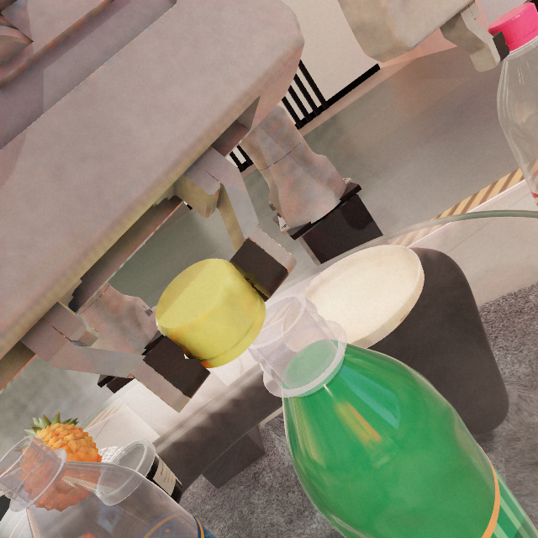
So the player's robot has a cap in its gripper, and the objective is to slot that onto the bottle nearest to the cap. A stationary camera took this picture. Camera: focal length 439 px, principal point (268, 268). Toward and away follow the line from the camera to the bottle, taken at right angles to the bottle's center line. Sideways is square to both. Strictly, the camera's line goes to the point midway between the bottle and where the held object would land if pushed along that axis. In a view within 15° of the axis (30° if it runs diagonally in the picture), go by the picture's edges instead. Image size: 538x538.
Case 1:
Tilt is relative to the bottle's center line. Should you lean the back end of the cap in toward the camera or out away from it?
away
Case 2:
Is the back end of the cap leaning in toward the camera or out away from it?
toward
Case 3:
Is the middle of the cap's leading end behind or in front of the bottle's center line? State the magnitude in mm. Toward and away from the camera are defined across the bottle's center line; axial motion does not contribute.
behind, 7 mm
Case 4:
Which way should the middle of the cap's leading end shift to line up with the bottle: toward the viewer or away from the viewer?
toward
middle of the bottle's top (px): (274, 319)
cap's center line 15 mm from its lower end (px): (199, 299)
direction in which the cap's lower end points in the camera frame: [0.50, 0.65, 0.58]
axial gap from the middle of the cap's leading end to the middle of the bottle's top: 6 mm
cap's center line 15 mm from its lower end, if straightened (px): (197, 294)
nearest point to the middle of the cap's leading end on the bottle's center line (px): (263, 306)
